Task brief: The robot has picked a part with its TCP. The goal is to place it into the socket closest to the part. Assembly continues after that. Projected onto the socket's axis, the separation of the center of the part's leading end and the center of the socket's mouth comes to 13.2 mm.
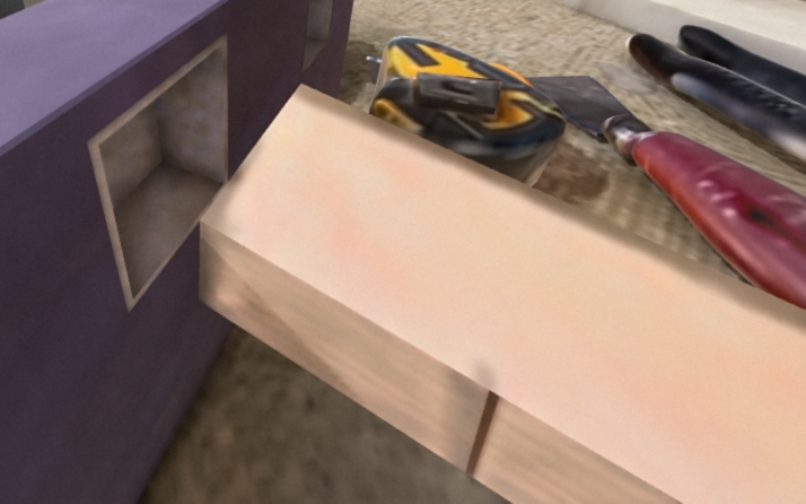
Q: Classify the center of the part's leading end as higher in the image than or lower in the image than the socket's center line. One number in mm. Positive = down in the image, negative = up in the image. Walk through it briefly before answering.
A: Leading end at (247, 197), socket at (178, 169)
Gap along the axis ≈ 13.2 mm
Pushed straight in, it lands at (173, 170)
Its miss has a component of 2.7 px down in the image
Scale that way ≈ 6.2 px/mm
Offset = 2.7 / 6.2 = 0.4 mm
=> 0.4

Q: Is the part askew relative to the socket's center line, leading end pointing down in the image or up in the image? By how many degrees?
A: 9 degrees up

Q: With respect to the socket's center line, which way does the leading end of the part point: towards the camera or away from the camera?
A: towards

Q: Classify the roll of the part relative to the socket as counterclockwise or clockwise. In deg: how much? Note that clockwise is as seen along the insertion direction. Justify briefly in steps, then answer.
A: Across its leading end, its midline runs from (199, 267) to (286, 140)
Matched to the socket, that would run from (200, 257) to (283, 150)
So it's rolled about 11° counterclockwise
=> 11 degrees counterclockwise

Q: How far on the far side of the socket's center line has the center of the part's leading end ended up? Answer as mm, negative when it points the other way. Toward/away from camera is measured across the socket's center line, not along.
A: -1.7

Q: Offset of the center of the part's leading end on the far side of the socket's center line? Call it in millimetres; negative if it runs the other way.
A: -1.7

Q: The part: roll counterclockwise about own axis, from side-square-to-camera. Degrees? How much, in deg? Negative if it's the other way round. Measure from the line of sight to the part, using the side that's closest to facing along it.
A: -30

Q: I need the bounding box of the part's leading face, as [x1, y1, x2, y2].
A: [199, 83, 301, 300]

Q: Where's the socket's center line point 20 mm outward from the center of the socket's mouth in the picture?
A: (293, 210)

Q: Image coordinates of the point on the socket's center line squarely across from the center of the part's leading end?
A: (251, 195)

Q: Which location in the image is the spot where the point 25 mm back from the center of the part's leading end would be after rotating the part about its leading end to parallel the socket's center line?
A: (422, 259)
